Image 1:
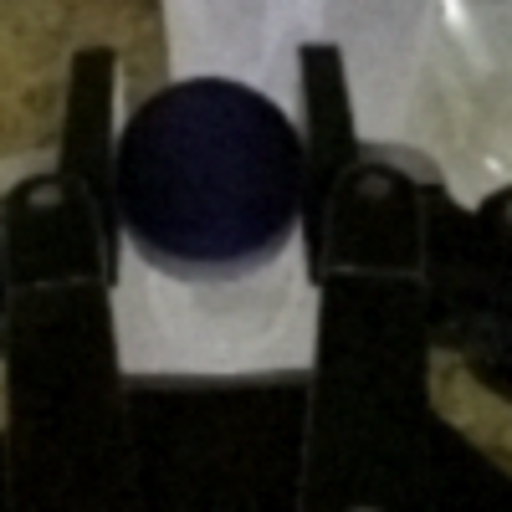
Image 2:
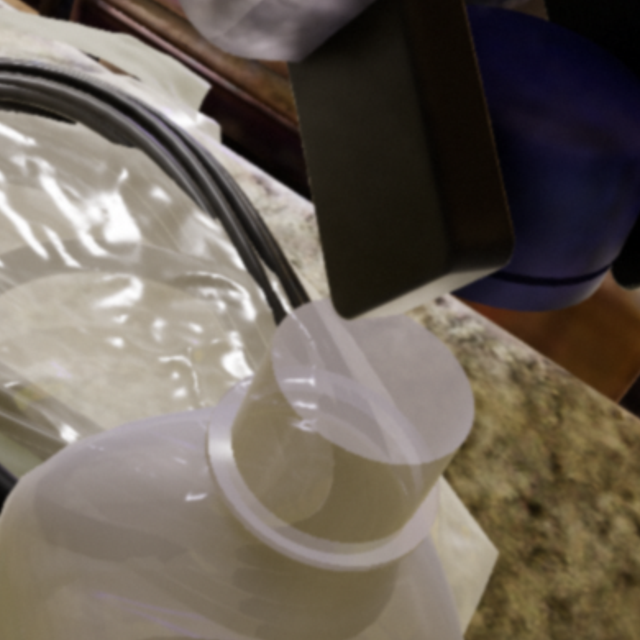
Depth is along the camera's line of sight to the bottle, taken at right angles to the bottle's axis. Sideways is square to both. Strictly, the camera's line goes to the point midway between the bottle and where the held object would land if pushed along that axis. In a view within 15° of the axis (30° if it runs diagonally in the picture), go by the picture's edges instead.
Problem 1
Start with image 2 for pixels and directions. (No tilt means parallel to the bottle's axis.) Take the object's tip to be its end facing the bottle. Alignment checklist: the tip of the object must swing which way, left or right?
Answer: left
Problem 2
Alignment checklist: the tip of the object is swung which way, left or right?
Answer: right
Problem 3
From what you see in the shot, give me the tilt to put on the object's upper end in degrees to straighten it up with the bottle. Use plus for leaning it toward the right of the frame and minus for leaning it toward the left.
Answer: 5°
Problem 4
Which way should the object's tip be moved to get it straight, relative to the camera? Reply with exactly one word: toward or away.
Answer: away
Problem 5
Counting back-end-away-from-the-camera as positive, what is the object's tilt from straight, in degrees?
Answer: 5 degrees
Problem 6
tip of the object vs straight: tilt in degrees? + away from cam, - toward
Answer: -5°
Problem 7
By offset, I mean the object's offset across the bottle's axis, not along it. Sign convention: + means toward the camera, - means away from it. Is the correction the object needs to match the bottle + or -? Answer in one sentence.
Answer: The correction is +.
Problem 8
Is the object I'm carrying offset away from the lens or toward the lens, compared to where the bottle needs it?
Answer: It's offset away from the lens.
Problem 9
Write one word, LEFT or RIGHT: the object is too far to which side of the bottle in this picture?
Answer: RIGHT
